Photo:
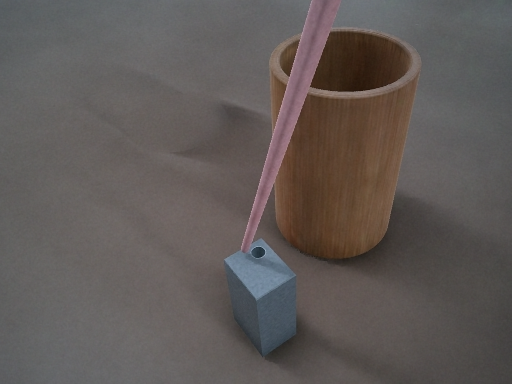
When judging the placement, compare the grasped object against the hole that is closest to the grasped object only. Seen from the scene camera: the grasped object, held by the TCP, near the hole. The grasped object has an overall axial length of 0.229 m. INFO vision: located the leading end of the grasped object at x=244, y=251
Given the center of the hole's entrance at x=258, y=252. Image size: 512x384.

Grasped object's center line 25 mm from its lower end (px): x=253, y=223
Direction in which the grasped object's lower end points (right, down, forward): [-0.19, 0.63, 0.76]
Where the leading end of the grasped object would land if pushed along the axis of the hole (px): x=244, y=255

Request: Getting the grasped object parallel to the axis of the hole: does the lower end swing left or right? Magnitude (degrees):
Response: 14° right

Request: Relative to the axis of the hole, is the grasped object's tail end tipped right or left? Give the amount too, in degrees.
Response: 14° right

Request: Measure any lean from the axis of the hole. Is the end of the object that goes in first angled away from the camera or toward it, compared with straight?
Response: away

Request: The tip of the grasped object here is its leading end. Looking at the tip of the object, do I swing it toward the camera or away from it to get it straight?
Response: Toward

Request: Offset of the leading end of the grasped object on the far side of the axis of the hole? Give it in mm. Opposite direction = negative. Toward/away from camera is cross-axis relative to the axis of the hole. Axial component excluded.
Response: -0.8

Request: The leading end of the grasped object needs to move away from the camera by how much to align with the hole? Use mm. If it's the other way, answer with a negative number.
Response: +0.8
